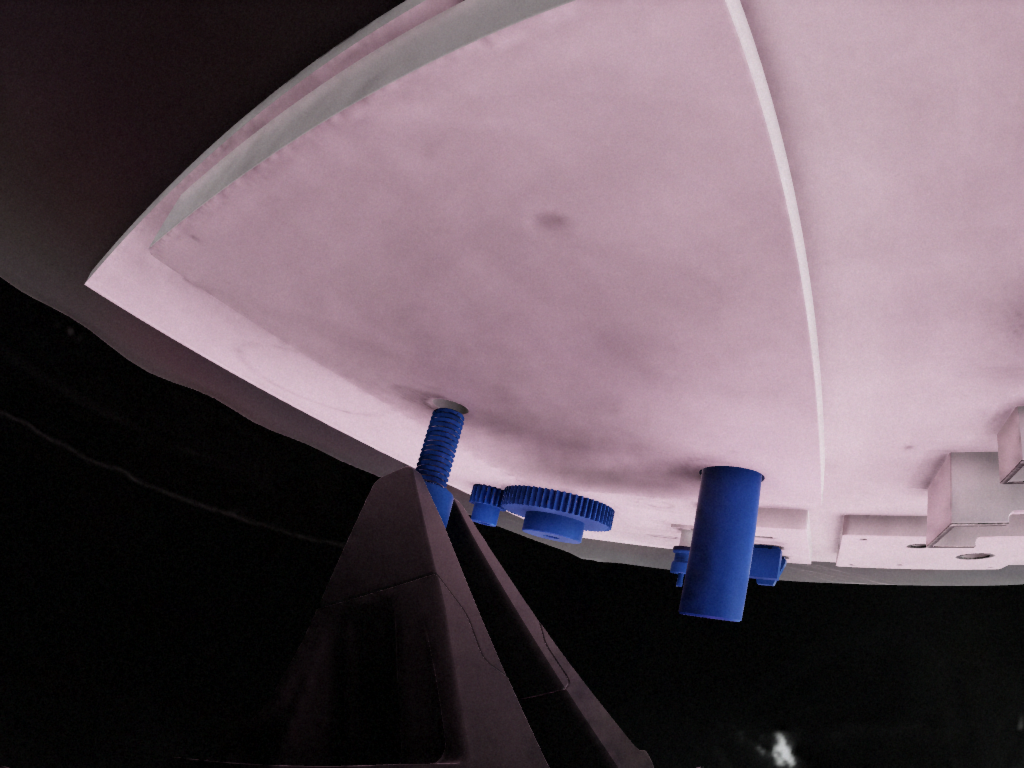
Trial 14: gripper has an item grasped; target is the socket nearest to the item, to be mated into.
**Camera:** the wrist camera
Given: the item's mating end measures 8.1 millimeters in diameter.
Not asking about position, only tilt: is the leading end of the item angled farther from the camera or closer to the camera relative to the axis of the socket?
Farther
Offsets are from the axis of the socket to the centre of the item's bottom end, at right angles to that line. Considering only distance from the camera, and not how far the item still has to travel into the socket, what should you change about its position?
Move it closer to the camera
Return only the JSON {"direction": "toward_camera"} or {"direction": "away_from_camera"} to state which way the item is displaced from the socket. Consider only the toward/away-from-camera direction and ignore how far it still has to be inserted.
{"direction": "away_from_camera"}
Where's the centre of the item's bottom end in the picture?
(448, 415)
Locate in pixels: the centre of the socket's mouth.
(450, 407)
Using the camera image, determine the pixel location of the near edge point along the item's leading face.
(450, 408)
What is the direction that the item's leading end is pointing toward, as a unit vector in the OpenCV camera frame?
[0.19, -0.83, 0.53]
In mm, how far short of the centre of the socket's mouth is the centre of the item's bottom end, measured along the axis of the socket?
1.5 mm
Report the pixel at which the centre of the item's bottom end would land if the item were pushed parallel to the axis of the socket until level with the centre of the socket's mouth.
(450, 410)
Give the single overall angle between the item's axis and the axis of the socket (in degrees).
11°
